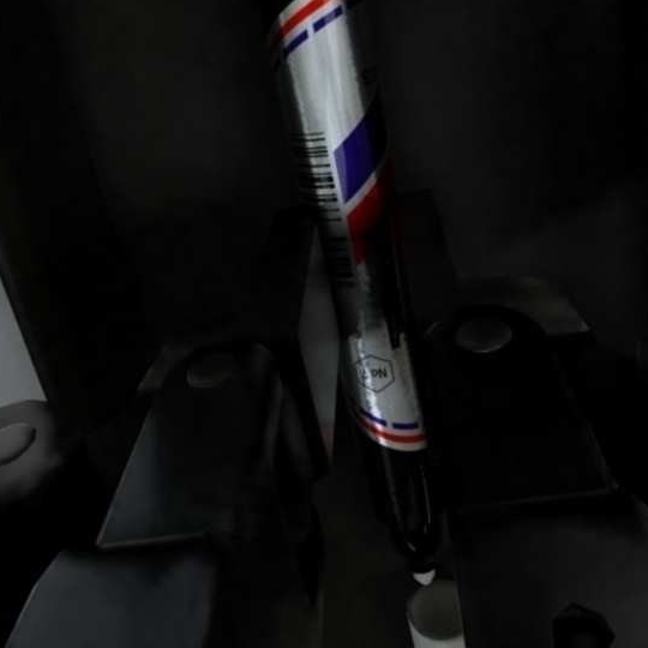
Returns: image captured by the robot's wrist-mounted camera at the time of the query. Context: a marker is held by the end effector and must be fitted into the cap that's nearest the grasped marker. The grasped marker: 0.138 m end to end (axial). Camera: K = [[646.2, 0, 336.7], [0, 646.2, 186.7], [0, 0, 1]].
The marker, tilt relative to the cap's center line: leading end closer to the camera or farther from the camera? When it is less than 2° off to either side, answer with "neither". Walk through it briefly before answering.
Leading end at [425, 582]
50 mm back along its center line: [382, 364]
If it were straight, that would be at [382, 363]
The difference has a component of 0.7 px closer to the camera
At about 3.34 px/mm, that's 0.7 / 3.34 = 0.2 mm
Its back end leans asin(0.2 / 50) = 0° that way
=> neither
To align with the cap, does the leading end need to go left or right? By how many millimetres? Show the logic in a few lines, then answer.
Leading end at [425, 582], cap at [440, 606]
Gap along the axis ≈ 7.1 mm
Pushed straight in, it lands at [431, 609]
Its miss has a component of 9.7 px left
Scale that way ≈ 5.04 px/mm
Offset = 9.7 / 5.04 = 1.9 mm
=> 1.9 mm right
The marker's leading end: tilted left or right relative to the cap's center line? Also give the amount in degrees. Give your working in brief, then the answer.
Leading end at [425, 582]
50 mm back along its center line: [382, 364]
If it were straight, that would be at [382, 363]
The difference has a component of 0.2 px right
At about 5.84 px/mm, that's 0.2 / 5.84 = 0.0 mm
Its back end leans asin(0.0 / 50) = 0° that way
=> 0°
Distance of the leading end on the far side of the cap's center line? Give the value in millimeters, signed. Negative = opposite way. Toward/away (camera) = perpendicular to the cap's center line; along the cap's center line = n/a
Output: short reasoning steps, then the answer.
Leading end at [425, 582], cap at [440, 606]
Gap along the axis ≈ 7.1 mm
Pushed straight in, it lands at [431, 609]
Its miss has a component of 1.1 px closer to the camera
Scale that way ≈ 4.74 px/mm
Offset = 1.1 / 4.74 = 0.2 mm
=> -0.2
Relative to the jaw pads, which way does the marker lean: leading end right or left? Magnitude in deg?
0°
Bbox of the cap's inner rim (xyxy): [411, 580, 469, 634]
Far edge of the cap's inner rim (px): [435, 580]
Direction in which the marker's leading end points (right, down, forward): [0.19, 0.93, 0.31]
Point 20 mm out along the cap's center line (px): [425, 528]
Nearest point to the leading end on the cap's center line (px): [435, 579]
